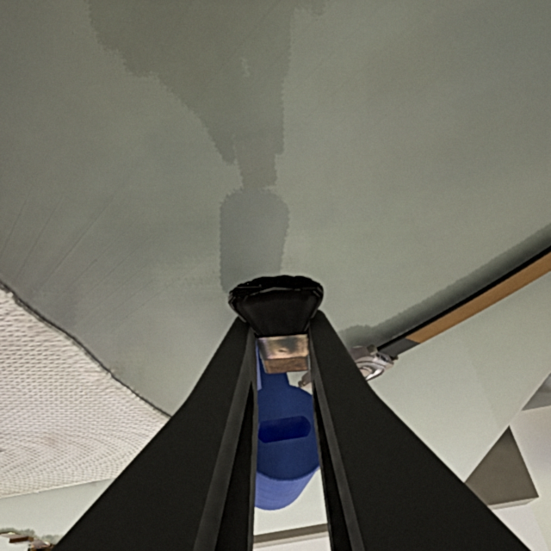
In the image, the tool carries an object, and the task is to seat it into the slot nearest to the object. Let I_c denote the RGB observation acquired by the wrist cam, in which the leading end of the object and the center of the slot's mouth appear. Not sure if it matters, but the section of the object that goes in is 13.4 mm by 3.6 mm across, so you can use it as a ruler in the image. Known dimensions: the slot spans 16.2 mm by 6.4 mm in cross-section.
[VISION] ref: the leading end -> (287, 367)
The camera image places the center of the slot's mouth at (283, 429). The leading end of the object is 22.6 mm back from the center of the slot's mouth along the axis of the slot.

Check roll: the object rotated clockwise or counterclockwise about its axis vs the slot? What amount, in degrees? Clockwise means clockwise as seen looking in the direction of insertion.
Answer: Clockwise, 8°

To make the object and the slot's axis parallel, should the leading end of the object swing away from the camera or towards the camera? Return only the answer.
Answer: Towards

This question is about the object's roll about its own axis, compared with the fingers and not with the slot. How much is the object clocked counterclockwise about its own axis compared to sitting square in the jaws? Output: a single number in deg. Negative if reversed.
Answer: 1

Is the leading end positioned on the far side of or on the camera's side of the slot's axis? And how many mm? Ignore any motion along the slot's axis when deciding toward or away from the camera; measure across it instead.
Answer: Far side, 8.3 mm

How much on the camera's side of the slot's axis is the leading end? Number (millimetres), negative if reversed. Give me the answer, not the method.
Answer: -8.3

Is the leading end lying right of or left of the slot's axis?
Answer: Left

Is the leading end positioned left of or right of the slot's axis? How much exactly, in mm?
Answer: Left, 4.0 mm

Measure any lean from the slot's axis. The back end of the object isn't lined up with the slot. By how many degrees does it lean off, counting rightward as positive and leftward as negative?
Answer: -10°

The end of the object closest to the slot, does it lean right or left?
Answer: It leans right.
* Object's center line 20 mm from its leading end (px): (281, 332)
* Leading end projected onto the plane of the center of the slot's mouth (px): (279, 399)
